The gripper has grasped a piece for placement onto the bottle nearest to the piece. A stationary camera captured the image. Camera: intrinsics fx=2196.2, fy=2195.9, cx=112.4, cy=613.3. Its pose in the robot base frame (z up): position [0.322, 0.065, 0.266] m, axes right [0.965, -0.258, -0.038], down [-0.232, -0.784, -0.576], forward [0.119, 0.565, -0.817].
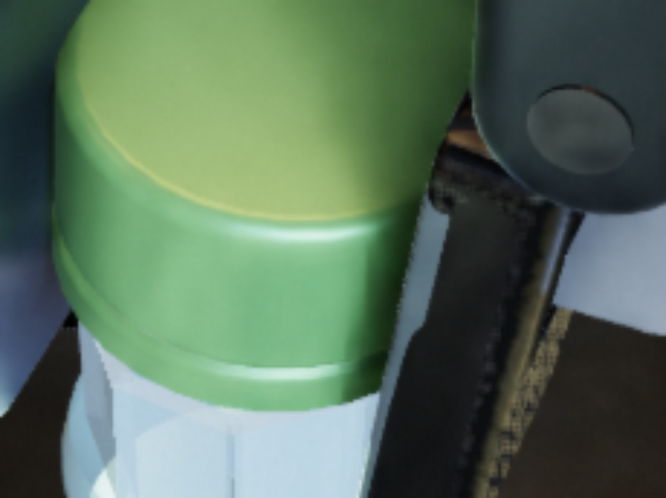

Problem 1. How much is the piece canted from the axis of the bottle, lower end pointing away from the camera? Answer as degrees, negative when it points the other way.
3
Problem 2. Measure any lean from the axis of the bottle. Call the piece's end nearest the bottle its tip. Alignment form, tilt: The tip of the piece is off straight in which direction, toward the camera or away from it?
The tip is off straight by 3° away from the camera.
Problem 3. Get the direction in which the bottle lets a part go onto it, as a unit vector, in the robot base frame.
[0.00, 0.00, -1.00]
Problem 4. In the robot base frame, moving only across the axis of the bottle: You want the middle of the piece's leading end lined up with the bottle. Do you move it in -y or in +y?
-y
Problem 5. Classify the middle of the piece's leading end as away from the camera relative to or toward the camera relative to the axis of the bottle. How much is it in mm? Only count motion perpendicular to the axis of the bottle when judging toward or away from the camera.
Away, 3 mm
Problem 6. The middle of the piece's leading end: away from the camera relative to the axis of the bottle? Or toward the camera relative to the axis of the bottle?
Away
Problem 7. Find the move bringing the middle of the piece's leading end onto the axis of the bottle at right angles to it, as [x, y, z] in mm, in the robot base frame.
[-1.9, -2.7, 0.0]
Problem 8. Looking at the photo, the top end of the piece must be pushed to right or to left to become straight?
left
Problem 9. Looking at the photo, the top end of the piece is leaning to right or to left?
right
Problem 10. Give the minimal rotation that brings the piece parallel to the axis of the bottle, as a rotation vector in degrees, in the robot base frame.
[-4, -3, 0]
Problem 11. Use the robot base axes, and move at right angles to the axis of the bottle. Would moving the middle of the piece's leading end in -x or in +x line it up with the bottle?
-x
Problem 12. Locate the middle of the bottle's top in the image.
(249, 300)
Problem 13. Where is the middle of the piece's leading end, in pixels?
(264, 243)
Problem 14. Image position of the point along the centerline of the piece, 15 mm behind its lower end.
(287, 71)
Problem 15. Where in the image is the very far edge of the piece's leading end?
(268, 90)
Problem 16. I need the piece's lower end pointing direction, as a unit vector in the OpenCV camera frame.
[-0.03, 0.53, 0.85]
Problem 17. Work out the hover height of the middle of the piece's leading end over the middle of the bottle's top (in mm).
2 mm
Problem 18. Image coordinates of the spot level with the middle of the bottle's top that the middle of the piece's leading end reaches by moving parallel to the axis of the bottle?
(264, 264)
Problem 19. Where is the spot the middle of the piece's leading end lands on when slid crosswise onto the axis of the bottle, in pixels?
(249, 279)
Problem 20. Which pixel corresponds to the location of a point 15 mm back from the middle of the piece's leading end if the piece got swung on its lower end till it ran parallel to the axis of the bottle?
(269, 62)
